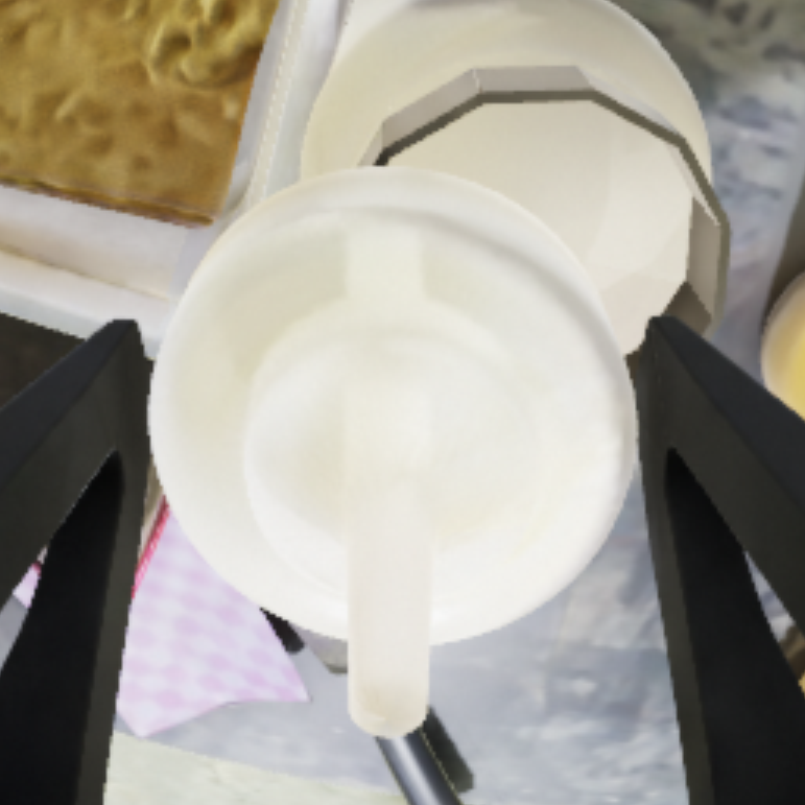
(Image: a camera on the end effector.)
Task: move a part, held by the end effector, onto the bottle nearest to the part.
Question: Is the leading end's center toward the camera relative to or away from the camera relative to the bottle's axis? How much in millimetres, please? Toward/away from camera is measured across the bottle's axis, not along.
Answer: away, 9.1 mm
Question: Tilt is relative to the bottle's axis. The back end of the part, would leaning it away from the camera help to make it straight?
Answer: Yes
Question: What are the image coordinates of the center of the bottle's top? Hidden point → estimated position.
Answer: (534, 286)
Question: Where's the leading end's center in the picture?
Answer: (393, 388)
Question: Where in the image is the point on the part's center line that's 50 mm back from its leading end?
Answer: (386, 681)
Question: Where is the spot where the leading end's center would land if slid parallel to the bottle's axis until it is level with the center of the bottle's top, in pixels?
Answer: (393, 370)
